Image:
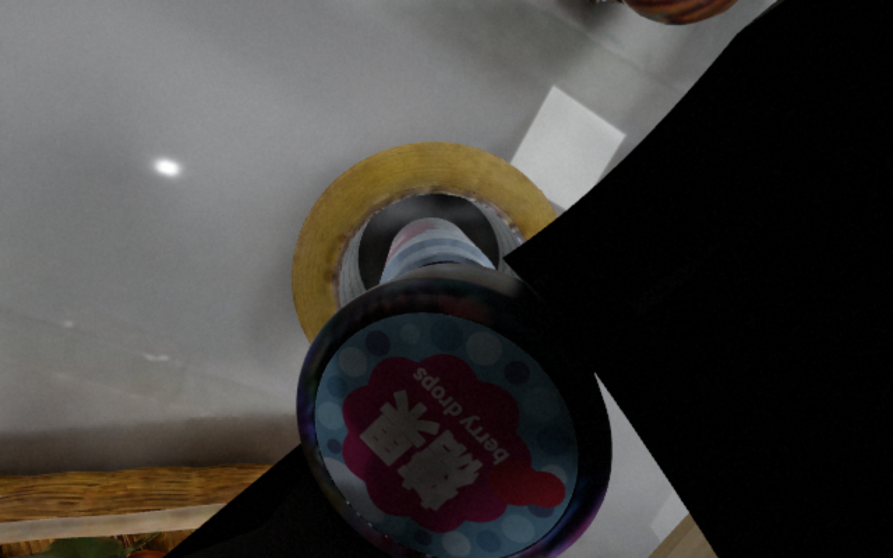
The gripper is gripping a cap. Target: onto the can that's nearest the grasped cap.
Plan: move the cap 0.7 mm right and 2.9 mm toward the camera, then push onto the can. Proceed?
No. That move goes the wrong way. Swing the cap's back end 17.8 degrees right and 11.1 degrees away from the camera, pivoting on its leading end. Move the cap 0.7 mm right and 2.9 mm away from the camera. Then push it straight on.
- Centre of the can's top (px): x=444, y=316
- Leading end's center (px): x=458, y=387
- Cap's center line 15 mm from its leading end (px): x=438, y=434
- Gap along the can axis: 40.8 mm
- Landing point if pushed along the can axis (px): x=440, y=308
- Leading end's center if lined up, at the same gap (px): x=464, y=398
